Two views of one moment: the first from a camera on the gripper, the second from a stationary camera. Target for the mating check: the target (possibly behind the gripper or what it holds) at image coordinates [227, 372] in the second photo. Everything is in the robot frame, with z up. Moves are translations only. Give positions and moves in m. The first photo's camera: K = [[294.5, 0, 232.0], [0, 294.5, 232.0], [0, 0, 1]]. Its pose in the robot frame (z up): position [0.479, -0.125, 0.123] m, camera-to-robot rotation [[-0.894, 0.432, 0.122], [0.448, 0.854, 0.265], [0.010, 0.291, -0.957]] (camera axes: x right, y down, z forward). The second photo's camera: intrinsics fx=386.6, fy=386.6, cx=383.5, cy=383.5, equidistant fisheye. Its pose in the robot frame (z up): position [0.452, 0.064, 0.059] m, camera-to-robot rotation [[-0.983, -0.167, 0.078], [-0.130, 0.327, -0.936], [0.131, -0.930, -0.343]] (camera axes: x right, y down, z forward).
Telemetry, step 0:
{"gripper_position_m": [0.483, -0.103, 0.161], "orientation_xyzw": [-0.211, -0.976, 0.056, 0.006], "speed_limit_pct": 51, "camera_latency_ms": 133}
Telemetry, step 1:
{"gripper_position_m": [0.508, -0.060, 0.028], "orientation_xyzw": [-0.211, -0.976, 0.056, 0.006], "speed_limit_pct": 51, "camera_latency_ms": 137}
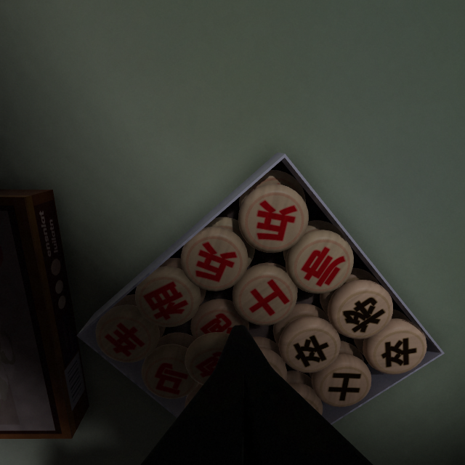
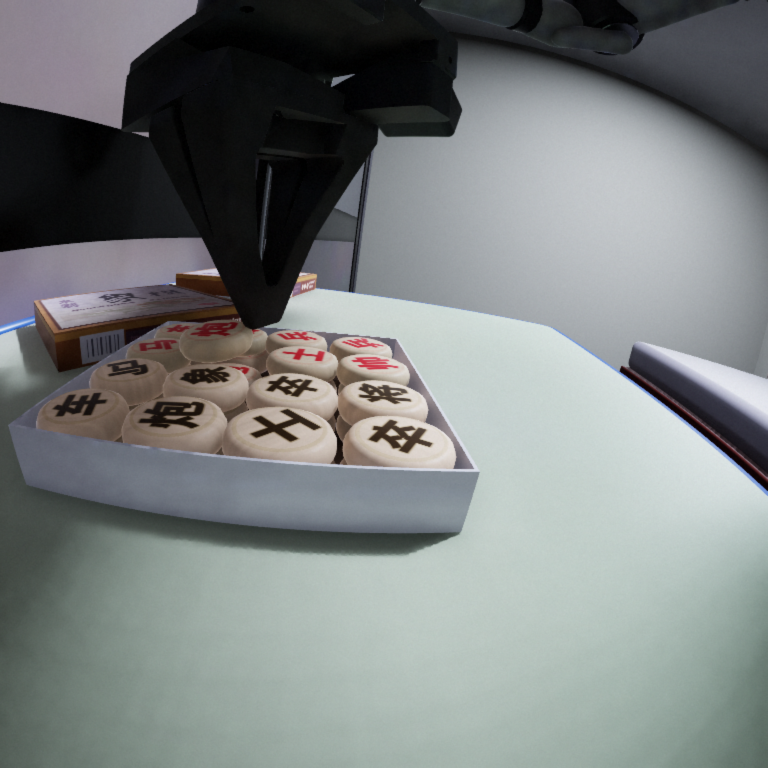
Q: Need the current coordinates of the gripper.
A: [0.508, -0.060, 0.028]
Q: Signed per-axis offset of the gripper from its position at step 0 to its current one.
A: [0.025, 0.043, -0.133]
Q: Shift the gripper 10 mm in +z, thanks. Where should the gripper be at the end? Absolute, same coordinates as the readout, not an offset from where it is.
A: [0.508, -0.060, 0.038]
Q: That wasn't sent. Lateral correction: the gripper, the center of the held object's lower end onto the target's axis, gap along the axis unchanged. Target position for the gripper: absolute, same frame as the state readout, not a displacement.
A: [0.506, -0.064, 0.028]
